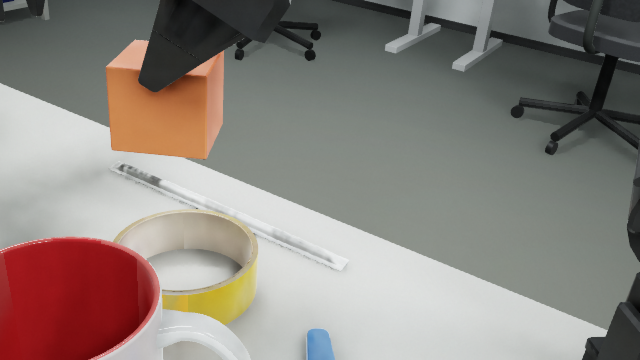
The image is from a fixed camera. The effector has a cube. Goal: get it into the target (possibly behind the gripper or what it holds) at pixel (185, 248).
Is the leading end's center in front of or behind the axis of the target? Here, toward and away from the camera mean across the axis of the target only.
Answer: behind
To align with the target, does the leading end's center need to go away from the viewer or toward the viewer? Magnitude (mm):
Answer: 18.8 mm toward
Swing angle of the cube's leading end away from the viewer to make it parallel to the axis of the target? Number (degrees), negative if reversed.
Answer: 1
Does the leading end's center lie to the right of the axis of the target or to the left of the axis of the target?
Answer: left
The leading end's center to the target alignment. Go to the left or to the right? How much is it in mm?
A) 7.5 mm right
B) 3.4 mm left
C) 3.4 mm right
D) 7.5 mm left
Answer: A
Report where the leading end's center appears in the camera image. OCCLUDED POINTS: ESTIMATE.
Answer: (170, 136)
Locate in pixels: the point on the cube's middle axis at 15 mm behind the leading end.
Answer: (169, 112)
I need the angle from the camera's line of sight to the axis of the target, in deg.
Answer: 55
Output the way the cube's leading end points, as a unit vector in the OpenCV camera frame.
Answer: [-0.09, 0.88, 0.47]
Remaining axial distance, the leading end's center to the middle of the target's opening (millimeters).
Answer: 65.4 mm
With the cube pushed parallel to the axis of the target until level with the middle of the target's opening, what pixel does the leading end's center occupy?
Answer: (172, 231)
